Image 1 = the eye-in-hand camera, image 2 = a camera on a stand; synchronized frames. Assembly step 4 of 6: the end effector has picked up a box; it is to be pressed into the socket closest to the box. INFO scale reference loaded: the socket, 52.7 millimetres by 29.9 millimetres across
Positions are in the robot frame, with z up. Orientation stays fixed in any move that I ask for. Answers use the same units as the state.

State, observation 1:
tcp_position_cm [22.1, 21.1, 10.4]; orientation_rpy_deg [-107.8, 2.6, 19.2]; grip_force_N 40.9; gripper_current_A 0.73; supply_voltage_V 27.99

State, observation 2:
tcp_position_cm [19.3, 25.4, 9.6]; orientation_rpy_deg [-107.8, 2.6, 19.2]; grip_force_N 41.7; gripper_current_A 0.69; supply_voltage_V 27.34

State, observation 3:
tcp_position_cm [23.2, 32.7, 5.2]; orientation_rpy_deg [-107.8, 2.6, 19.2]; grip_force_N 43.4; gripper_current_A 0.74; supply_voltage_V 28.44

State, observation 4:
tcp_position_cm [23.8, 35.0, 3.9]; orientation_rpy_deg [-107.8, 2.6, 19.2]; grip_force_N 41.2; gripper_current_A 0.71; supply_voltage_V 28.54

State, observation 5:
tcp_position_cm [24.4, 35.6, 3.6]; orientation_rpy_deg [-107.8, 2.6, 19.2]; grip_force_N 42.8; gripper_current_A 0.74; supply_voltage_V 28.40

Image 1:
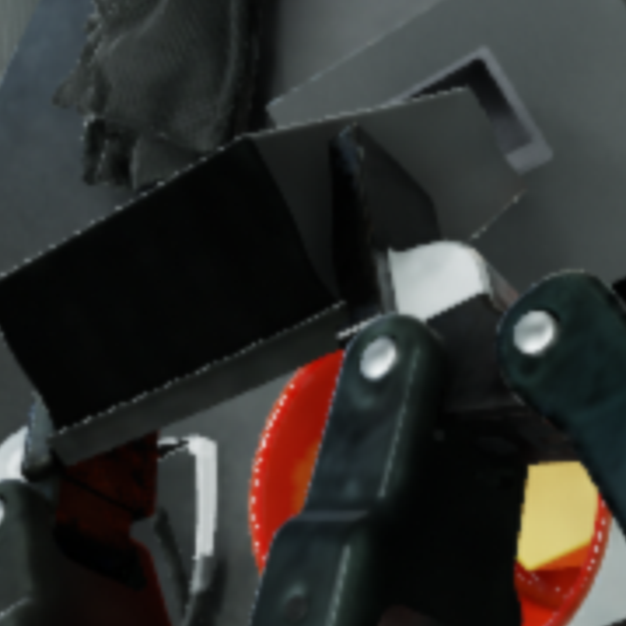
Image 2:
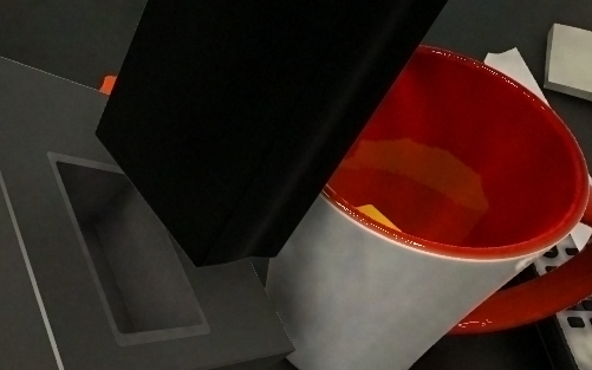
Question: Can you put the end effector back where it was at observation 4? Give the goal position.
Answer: [23.8, 35.0, 3.9]
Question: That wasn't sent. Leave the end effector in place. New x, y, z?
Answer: [24.4, 35.6, 3.6]
